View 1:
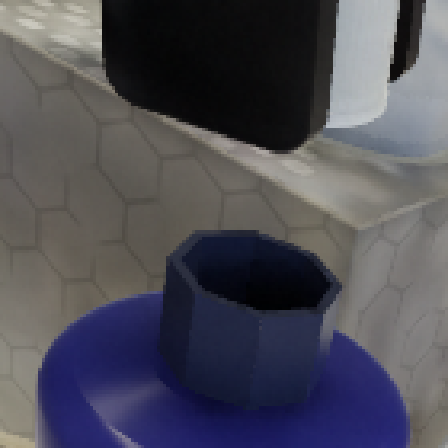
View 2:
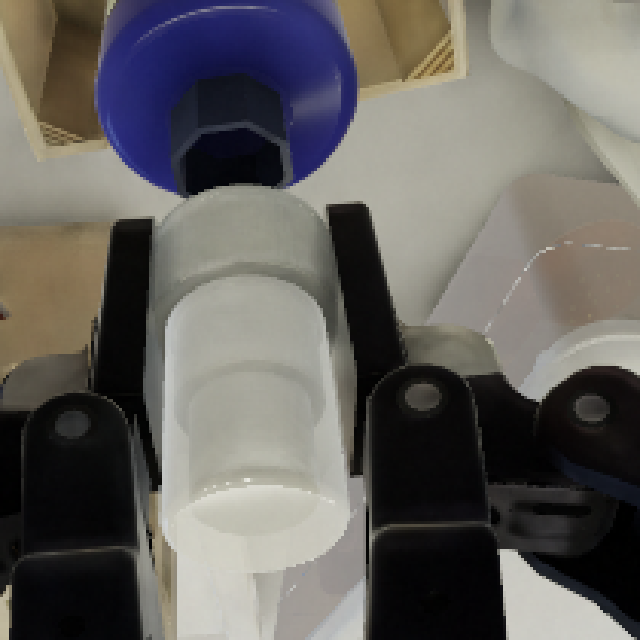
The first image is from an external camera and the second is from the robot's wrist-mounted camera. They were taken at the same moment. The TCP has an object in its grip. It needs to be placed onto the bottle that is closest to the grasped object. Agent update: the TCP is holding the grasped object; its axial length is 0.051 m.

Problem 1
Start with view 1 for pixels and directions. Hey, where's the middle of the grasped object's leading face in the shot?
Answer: (267, 79)
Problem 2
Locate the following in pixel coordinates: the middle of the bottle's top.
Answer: (258, 271)
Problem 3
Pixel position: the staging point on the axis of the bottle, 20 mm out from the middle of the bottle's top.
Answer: (283, 125)
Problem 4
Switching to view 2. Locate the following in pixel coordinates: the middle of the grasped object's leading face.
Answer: (241, 254)
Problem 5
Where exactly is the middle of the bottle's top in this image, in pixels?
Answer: (232, 169)
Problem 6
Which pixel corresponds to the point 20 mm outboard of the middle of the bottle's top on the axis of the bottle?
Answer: (238, 249)
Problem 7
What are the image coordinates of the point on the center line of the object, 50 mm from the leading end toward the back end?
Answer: (255, 523)
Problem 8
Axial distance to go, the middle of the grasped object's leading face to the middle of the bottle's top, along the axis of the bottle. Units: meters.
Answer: 0.024 m
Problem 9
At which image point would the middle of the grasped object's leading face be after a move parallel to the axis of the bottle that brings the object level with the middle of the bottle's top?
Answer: (233, 156)
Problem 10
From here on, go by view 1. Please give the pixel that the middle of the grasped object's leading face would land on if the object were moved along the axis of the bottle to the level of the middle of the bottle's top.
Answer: (239, 261)
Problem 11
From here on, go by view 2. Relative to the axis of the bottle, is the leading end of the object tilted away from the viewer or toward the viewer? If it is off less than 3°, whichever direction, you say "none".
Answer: away
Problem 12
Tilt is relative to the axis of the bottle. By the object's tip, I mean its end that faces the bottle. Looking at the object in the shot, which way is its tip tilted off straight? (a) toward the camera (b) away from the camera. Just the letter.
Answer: b
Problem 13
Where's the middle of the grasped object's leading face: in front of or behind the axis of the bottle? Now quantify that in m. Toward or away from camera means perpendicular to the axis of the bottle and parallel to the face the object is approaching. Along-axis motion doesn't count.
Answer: in front, 0.003 m
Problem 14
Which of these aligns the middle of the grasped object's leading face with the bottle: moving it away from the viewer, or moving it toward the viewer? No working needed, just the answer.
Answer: away
